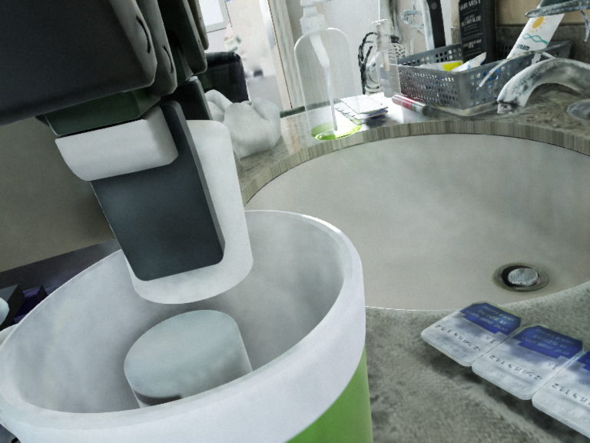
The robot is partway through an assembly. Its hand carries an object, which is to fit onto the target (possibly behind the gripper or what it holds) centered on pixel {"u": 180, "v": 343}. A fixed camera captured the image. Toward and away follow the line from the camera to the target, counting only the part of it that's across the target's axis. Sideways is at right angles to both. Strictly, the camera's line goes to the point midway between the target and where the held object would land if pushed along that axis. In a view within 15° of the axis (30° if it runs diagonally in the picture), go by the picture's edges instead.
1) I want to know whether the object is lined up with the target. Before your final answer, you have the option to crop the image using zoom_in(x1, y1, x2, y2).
zoom_in(40, 170, 300, 430)
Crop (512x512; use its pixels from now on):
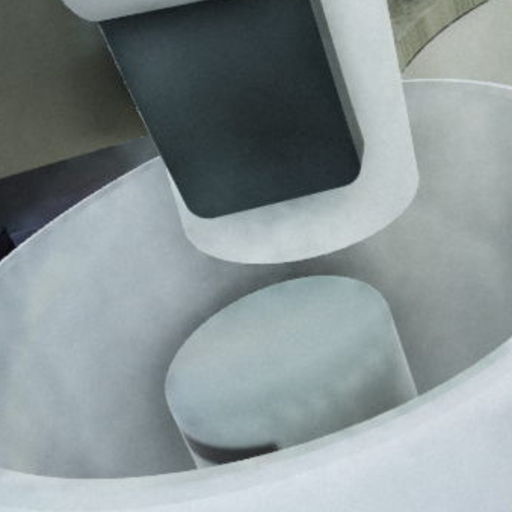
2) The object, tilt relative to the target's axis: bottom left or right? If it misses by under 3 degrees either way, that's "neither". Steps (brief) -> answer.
Bottom at [302, 197]
10 mm back along its center line: [288, 136]
If it were straight, that would be at [281, 137]
The difference has a component of 7.0 px right
At about 7.2 px/mm, that's 7.0 / 7.2 = 1.0 mm
Its top leans asin(1.0 / 10) = 6° that way, so its bottom points left
Answer: Left
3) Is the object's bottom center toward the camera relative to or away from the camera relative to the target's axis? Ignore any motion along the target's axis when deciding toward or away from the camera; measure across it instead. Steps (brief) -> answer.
Bottom at [302, 197], target at [275, 341]
Gap along the axis ≈ 19.4 mm
Pushed straight on, it lands at [340, 303]
Its miss has a component of 9.3 px away from the camera
Scale that way ≈ 3.59 px/mm
Offset = 9.3 / 3.59 = 2.6 mm
Answer: Away
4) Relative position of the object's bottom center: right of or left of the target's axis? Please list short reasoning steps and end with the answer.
Bottom at [302, 197], target at [275, 341]
Gap along the axis ≈ 19.4 mm
Pushed straight on, it lands at [340, 303]
Its miss has a component of 74.6 px right
Scale that way ≈ 6.82 px/mm
Offset = 74.6 / 6.82 = 10.9 mm
Answer: Right
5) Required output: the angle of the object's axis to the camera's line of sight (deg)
62 degrees
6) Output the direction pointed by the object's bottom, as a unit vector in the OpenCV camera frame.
[0.11, 0.91, 0.41]
